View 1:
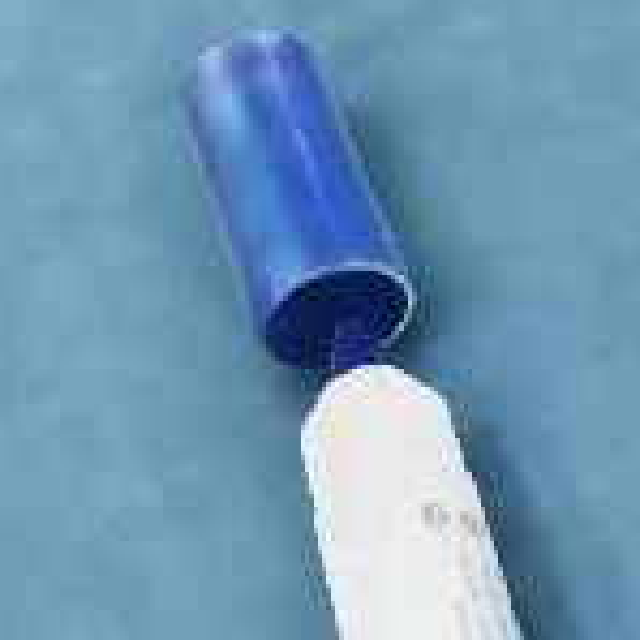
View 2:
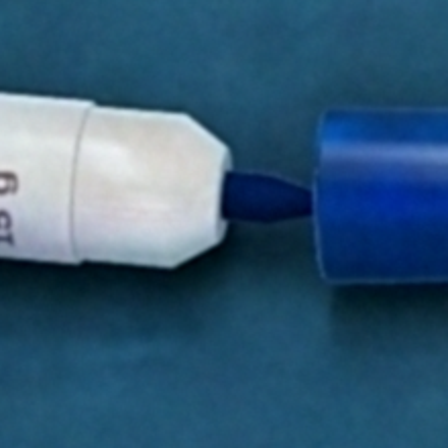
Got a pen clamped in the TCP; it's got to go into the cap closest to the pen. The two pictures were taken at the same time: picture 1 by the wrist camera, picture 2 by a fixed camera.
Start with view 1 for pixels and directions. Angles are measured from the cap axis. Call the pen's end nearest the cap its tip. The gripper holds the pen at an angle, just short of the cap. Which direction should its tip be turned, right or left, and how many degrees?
Left, 4 degrees

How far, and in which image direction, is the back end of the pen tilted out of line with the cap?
4° to the left

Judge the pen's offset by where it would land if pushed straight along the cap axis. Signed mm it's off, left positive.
-1 mm

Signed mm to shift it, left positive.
1 mm

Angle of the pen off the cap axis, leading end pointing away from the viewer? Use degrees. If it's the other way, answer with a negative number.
3

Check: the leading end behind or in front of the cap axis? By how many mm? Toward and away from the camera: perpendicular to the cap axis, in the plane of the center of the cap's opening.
0 mm
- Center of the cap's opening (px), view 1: (336, 320)
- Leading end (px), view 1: (346, 325)
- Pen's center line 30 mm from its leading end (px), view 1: (421, 604)
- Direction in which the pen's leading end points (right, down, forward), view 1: [-0.21, -0.85, 0.49]
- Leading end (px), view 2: (316, 203)
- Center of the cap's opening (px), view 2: (326, 195)
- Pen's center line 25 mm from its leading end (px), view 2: (31, 177)
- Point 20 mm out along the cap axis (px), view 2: (98, 196)
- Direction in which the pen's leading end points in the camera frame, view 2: [0.98, 0.08, -0.15]
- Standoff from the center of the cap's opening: 1 mm
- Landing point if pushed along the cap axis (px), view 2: (326, 203)
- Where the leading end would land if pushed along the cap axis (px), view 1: (344, 318)
